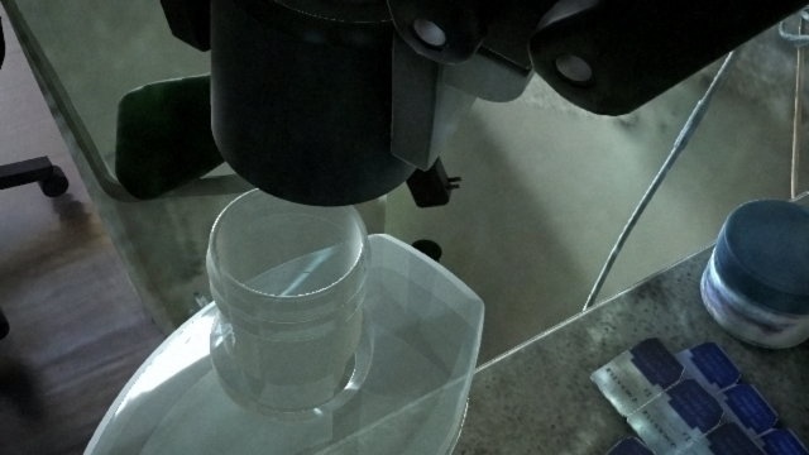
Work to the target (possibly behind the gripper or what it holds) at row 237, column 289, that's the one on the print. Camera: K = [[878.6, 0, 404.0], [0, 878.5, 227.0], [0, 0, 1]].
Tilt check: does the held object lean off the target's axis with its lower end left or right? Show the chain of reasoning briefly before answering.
Lower end at [320, 124]
20 mm back along its center line: [330, 46]
If it were straight, that would be at [320, 40]
The difference has a component of 10.0 px right
At about 5.69 px/mm, that's 10.0 / 5.69 = 1.8 mm
Its upper end leans asin(1.8 / 20) = 5° that way, so its lower end points left
Final answer: Left
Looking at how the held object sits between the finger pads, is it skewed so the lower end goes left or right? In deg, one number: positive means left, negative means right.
0
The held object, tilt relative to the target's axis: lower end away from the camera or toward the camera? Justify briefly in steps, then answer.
If it were straight, the held object would be seen about 48° from end-on
It's seen about 44° from end-on
Its upper end leans 48 - 44 = 4° toward the camera, so its lower end points away from the camera
Final answer: Away
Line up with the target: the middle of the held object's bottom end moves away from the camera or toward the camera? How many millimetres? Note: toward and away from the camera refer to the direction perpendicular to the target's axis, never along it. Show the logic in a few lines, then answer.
Lower end at [320, 124], target at [289, 237]
Gap along the axis ≈ 31.3 mm
Pushed straight on, it lands at [321, 231]
Its miss has a component of 5.1 px away from the camera
Scale that way ≈ 3.44 px/mm
Offset = 5.1 / 3.44 = 1.5 mm
Final answer: 1.5 mm toward
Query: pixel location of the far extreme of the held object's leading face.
[318, 51]
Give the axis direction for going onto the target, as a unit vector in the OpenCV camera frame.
[-0.07, 0.66, 0.75]
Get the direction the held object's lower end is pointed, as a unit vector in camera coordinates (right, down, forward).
[-0.16, 0.60, 0.79]
